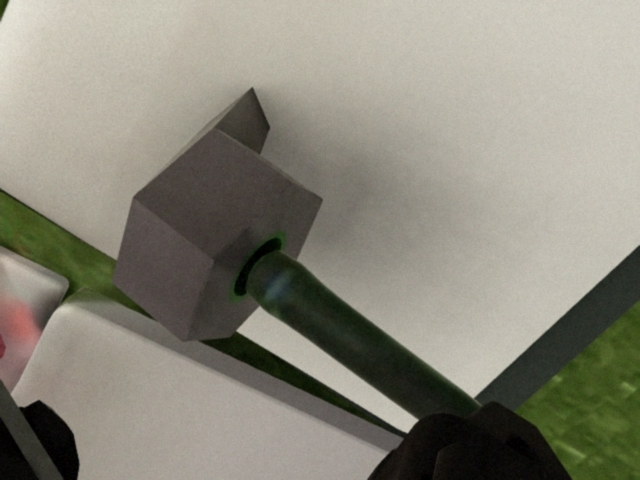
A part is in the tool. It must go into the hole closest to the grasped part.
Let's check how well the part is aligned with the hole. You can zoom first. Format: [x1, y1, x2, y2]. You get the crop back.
[190, 190, 460, 460]
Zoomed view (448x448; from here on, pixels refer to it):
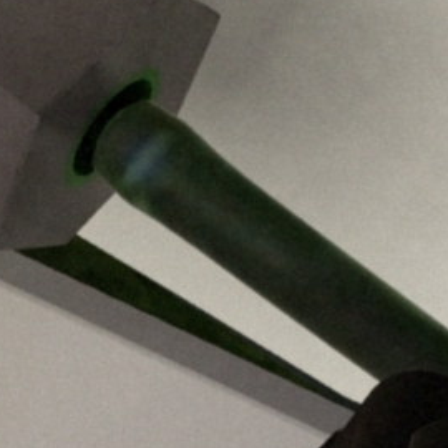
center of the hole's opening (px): (113, 127)
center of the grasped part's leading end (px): (112, 129)
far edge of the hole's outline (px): (128, 139)
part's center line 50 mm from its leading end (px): (344, 304)
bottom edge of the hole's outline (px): (76, 175)
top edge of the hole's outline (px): (149, 80)
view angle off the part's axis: 71 deg
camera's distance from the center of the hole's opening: 20.9 cm
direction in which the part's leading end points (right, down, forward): [-0.78, -0.56, 0.27]
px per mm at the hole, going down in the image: 5.5
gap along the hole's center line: 3 mm
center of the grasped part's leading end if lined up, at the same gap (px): (124, 136)
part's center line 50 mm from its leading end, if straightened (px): (343, 305)
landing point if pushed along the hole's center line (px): (100, 119)

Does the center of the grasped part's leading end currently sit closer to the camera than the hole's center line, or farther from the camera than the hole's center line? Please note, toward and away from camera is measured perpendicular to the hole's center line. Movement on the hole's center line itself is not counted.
closer

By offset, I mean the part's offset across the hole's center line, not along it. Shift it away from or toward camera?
Away
